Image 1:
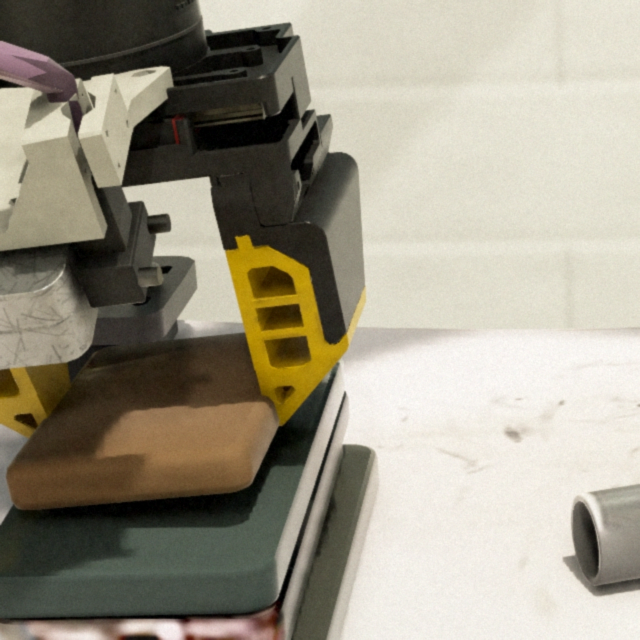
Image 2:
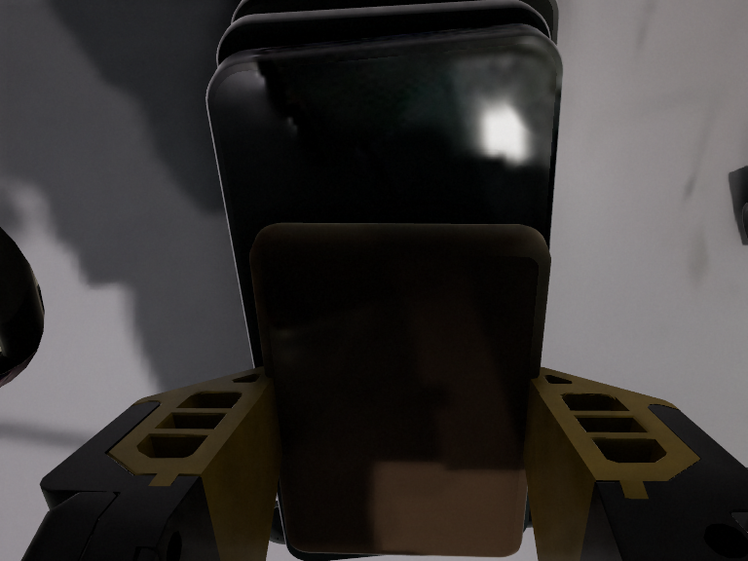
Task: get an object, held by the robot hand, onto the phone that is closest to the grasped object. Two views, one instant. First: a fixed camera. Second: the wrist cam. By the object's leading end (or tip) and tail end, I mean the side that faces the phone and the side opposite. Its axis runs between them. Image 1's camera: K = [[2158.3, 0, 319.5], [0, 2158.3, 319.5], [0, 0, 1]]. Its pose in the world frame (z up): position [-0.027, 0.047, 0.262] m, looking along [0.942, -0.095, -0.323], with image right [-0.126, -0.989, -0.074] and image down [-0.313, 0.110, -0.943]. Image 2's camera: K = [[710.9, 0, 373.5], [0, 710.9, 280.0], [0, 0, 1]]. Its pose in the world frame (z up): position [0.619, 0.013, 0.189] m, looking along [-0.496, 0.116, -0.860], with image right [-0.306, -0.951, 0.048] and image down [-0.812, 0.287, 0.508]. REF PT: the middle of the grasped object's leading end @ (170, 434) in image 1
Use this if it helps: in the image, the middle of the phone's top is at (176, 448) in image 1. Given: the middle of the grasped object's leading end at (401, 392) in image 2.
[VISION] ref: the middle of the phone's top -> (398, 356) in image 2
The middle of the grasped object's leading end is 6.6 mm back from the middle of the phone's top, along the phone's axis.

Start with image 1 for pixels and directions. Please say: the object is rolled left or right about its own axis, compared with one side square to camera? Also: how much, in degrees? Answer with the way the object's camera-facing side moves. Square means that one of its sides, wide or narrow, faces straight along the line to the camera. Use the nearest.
left, 17°
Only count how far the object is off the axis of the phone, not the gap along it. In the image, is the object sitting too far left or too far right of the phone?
Left
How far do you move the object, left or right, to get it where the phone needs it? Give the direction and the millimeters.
1.4 mm right
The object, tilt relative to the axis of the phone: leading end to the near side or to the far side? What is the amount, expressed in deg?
near side, 2°
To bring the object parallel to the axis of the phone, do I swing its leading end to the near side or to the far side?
far side
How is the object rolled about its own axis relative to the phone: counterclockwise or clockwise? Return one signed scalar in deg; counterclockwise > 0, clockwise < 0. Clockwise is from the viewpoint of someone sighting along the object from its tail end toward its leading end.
-1
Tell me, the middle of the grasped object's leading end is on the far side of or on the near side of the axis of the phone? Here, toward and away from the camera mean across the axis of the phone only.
near side
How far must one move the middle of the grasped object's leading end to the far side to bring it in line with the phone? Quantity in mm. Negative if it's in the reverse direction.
6.0
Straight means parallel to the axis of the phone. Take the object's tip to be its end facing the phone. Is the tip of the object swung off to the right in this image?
Yes.
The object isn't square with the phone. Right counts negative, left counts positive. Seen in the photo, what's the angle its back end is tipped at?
5°
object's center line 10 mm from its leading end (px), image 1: (163, 399)
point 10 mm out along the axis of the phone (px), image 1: (173, 414)
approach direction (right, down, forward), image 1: [0.07, 0.94, 0.32]
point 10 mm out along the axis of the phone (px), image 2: (401, 381)
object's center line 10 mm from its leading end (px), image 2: (401, 418)
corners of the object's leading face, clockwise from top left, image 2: (257, 220), (543, 217), (514, 526), (295, 523)
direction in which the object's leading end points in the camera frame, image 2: [0.05, -0.50, 0.87]
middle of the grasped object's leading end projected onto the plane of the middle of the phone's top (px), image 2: (399, 375)
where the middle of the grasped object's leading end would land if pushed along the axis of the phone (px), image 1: (172, 457)
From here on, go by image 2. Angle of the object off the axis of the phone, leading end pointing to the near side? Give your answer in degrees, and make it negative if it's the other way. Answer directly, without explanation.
-1
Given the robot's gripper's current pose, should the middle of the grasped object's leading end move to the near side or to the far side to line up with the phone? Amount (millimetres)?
near side, 6.2 mm
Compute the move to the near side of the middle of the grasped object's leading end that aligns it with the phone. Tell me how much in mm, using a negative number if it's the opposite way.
6.2
